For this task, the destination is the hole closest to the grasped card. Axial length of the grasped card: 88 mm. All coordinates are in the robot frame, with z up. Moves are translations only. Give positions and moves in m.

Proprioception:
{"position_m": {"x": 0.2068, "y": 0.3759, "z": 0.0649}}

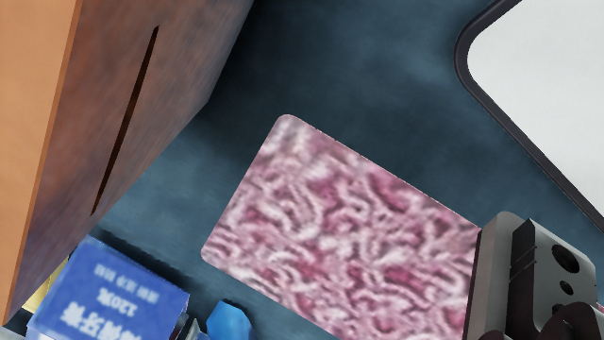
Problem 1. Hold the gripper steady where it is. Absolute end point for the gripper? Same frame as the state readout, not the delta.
{"x": 0.2068, "y": 0.3759, "z": 0.0649}
